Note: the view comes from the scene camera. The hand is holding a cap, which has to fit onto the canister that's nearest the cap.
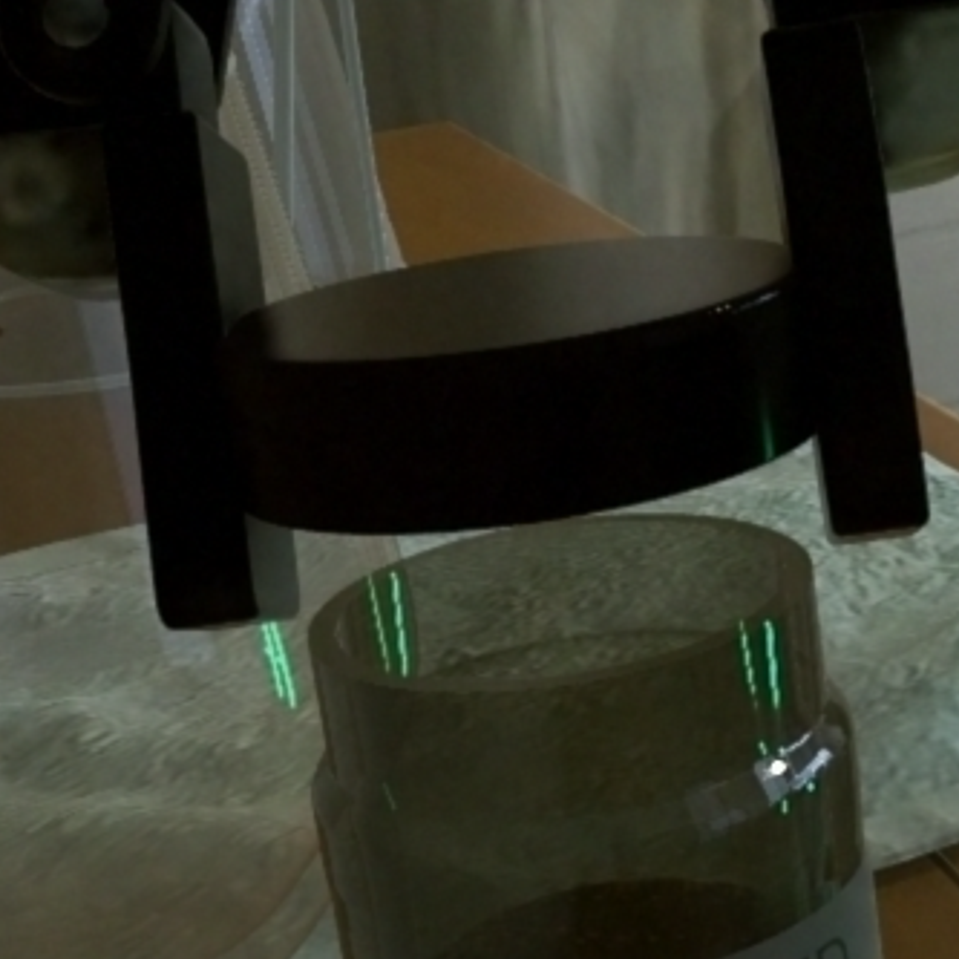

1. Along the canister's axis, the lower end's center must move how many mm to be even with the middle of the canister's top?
12 mm

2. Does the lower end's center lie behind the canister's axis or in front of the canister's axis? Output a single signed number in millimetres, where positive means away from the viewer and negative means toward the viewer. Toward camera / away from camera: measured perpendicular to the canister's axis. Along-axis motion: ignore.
-1

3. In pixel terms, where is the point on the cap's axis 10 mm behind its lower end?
(514, 320)

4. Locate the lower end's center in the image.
(533, 451)

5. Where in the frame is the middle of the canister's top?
(561, 595)

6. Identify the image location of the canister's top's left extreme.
(305, 633)

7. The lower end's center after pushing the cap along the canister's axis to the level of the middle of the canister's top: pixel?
(555, 598)

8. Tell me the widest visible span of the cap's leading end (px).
598

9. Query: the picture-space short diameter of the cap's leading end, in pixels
132

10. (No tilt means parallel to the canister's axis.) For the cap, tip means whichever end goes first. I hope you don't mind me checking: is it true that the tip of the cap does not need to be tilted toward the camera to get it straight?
Yes
